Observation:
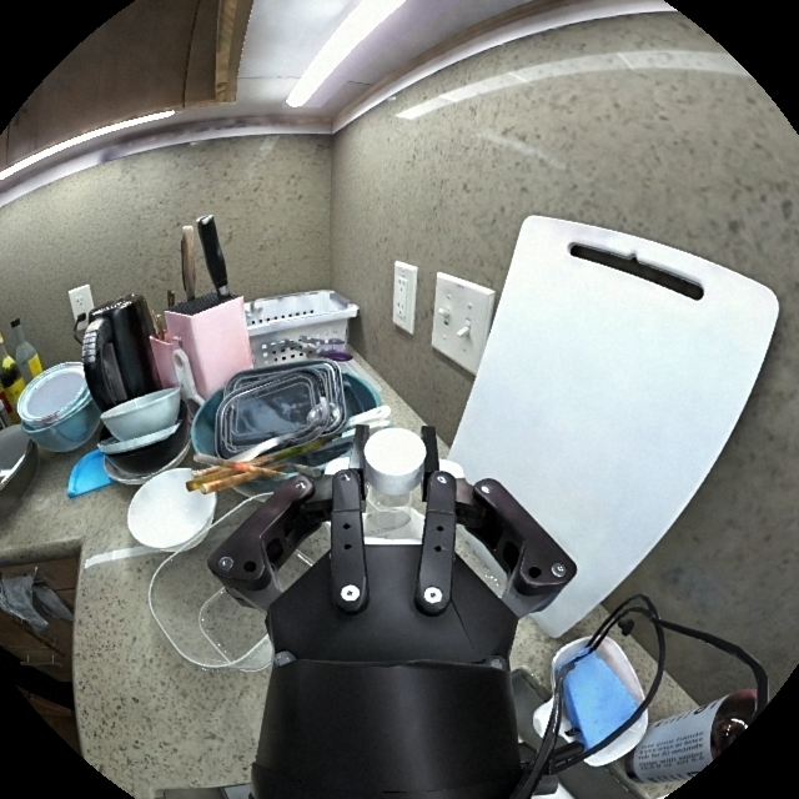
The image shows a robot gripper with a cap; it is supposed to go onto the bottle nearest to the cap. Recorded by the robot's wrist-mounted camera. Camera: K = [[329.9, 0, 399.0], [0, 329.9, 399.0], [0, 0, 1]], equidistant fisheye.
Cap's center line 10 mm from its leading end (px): (394, 458)
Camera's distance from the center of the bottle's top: 17.5 cm
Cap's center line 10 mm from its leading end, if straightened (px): (395, 456)
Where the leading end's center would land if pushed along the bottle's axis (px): (393, 484)
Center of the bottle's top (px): (389, 494)
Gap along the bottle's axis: 10.9 mm
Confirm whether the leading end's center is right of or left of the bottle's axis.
Right
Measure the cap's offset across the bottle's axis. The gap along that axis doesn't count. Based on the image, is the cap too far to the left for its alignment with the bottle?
No
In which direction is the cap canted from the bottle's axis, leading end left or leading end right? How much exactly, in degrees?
0.5° right
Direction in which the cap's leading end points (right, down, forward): [-0.03, 0.74, 0.67]
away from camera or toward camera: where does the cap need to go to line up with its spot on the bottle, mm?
toward camera, 7.6 mm
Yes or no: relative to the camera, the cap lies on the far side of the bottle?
Yes
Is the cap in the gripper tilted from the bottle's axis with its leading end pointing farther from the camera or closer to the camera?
Farther
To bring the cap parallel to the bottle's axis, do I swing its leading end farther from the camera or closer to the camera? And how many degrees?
10.1° closer
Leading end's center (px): (394, 470)
